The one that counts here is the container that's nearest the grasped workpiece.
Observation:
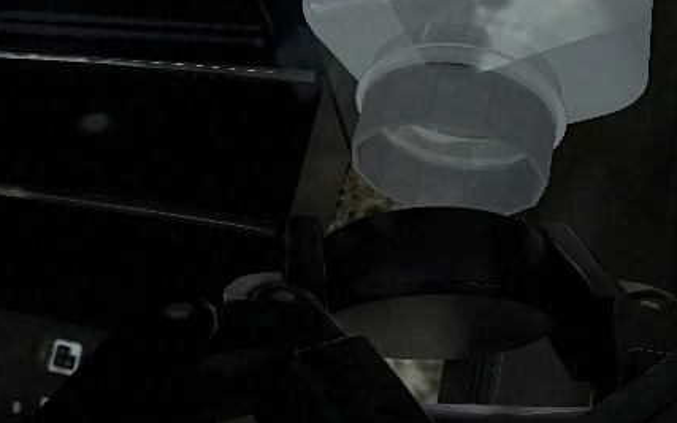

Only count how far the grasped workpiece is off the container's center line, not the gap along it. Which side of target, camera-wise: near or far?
Far.

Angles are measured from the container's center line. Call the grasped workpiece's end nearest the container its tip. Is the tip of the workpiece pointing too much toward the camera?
No

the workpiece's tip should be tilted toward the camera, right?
yes

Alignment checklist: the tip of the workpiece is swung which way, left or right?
left

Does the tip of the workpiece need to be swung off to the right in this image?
Yes.
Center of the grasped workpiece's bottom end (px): [427, 256]
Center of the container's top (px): [444, 175]
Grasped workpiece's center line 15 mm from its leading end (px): [431, 315]
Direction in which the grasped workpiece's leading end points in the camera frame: [0.02, -0.89, 0.46]
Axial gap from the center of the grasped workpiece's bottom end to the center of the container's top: 21.1 mm
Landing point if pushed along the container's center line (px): [443, 180]
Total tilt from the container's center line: 13.8 deg
